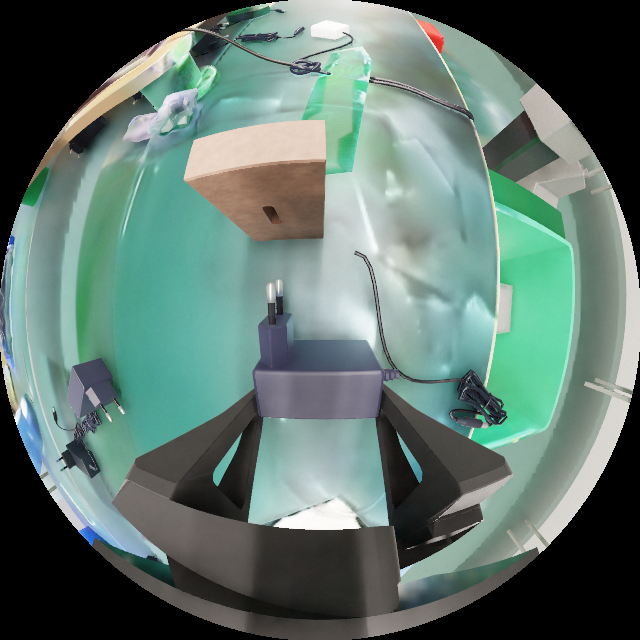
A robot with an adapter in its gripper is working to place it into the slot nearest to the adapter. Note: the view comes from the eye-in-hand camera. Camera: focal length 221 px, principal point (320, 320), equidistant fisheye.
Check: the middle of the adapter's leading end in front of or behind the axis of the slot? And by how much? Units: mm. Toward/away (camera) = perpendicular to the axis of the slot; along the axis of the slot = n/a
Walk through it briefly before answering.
Leading end at (275, 280), slot at (272, 216)
Gap along the axis ≈ 31.4 mm
Pushed straight in, it lands at (276, 219)
Its miss has a component of 3.3 px away from the viewer
Scale that way ≈ 0.73 px/mm
Offset = 3.3 / 0.73 = 4.5 mm
So: behind, 4.5 mm
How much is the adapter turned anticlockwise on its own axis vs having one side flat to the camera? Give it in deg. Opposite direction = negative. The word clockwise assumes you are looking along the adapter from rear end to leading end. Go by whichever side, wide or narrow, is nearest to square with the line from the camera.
12
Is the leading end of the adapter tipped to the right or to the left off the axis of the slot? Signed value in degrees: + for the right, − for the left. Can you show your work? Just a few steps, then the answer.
Leading end at (275, 280)
50 mm back along its center line: (280, 373)
If it were straight, that would be at (278, 380)
The difference has a component of 3.0 px to the right
At about 1.89 px/mm, that's 3.0 / 1.89 = 1.6 mm
Its rear end leans asin(1.6 / 50) = 2° that way, so its leading end points to the left
So: -2
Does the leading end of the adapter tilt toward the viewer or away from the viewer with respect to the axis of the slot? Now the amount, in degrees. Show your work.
If it were straight, the adapter would be seen about 84° from end-on
It's seen about 94° from end-on
Its rear end leans 94 - 84 = 10° away from the viewer, so its leading end points toward the viewer
So: toward, 10°
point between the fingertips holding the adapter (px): (318, 394)
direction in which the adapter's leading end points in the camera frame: [0.00, -0.97, -0.26]
